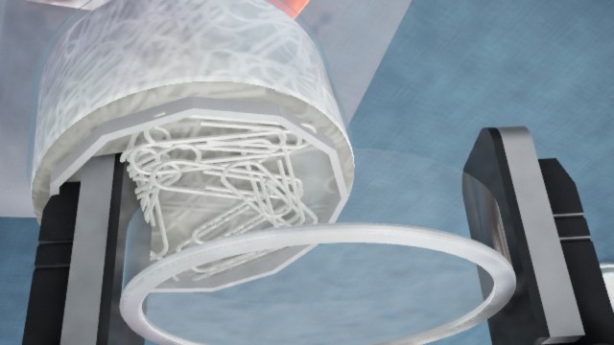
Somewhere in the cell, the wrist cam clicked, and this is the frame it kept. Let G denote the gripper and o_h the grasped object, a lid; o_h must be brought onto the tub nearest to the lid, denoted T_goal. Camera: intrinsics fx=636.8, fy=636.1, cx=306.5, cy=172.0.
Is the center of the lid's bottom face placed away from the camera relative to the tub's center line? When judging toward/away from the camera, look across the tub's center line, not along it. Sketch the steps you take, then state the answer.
Leading end at (314, 244), tub at (204, 216)
Gap along the axis ≈ 13.2 mm
Pushed straight on, it lands at (298, 185)
Its miss has a component of 13.0 px toward the camera
Scale that way ≈ 3.33 px/mm
Offset = 13.0 / 3.33 = 3.9 mm
Answer: no

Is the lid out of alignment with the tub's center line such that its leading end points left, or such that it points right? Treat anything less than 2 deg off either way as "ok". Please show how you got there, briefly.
Leading end at (314, 244)
10 mm back along its center line: (318, 302)
If it were straight, that would be at (327, 296)
The difference has a component of 9.3 px left
At about 6.24 px/mm, that's 9.3 / 6.24 = 1.5 mm
Its tail end leans asin(1.5 / 10) = 9° that way, so its leading end points right
Answer: right

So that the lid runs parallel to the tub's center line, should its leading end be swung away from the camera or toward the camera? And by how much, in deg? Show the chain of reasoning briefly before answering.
If it were straight, the lid would be seen about 58° from end-on
It's seen about 67° from end-on
Its tail end leans 67 - 58 = 9° away from the camera, so its leading end points toward the camera
Answer: 9 deg away
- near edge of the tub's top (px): (173, 111)
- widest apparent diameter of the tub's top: 300 px
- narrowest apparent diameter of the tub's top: 181 px
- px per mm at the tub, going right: 5.5
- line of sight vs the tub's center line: 53 deg
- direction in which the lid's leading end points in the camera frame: [-0.06, -0.86, 0.50]
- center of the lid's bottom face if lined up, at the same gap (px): (212, 277)
